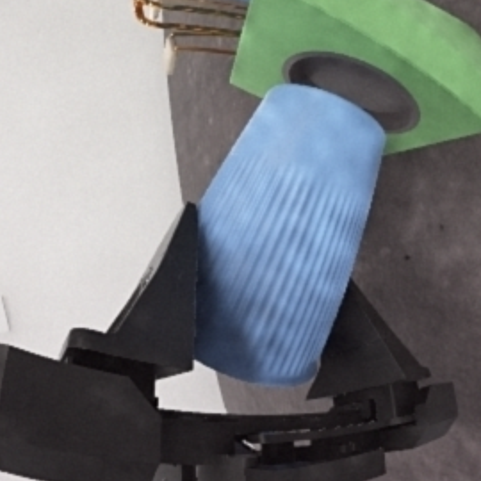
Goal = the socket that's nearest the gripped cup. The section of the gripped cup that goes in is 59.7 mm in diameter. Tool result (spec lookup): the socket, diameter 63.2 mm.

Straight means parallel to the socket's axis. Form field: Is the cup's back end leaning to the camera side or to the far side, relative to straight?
The back end leans 3° to the far side.
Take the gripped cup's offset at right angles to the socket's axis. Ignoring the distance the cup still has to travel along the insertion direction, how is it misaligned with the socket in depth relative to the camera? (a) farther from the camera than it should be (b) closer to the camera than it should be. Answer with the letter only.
b
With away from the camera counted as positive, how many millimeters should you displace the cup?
4.2 mm
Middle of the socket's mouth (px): [349, 97]
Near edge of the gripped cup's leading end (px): [334, 92]
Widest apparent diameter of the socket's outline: 132 px
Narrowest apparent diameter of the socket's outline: 59 px
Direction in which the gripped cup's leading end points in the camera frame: [0.40, -0.92, 0.02]
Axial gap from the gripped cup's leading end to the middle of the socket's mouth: 0.0153 m
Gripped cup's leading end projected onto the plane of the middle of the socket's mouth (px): [338, 88]
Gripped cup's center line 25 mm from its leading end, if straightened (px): [306, 165]
